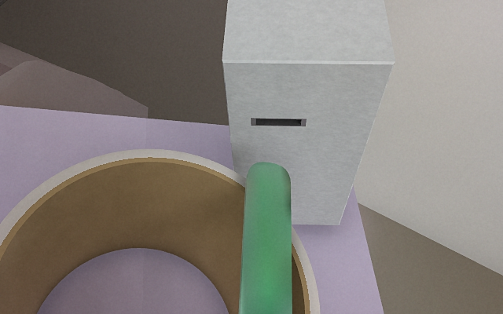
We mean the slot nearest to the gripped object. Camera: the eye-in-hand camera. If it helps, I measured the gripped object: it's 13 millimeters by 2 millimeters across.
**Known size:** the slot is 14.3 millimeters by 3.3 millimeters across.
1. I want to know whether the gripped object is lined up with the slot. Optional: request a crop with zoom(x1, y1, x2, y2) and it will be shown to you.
zoom(160, 24, 450, 314)
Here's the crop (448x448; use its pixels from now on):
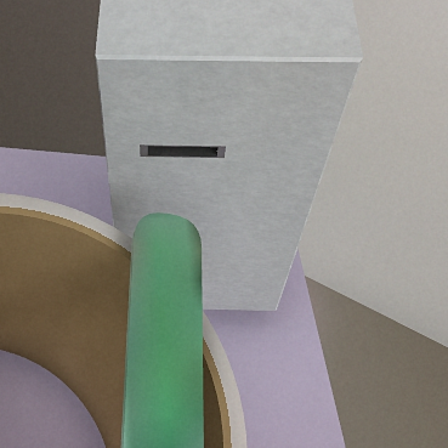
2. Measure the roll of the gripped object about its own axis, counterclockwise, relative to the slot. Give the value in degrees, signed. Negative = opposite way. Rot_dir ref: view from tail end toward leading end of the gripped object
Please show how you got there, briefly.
Across its leading end, its midline runs from (142, 212) to (191, 220)
Matched to the slot, that would run from (142, 215) to (192, 216)
So it's rolled about 14° clockwise
Answer: -14
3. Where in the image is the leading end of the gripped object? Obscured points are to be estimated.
(167, 216)
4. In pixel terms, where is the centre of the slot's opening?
(182, 151)
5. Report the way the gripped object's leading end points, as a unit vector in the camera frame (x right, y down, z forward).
[0.04, -0.84, 0.54]
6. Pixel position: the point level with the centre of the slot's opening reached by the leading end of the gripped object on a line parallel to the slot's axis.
(168, 150)
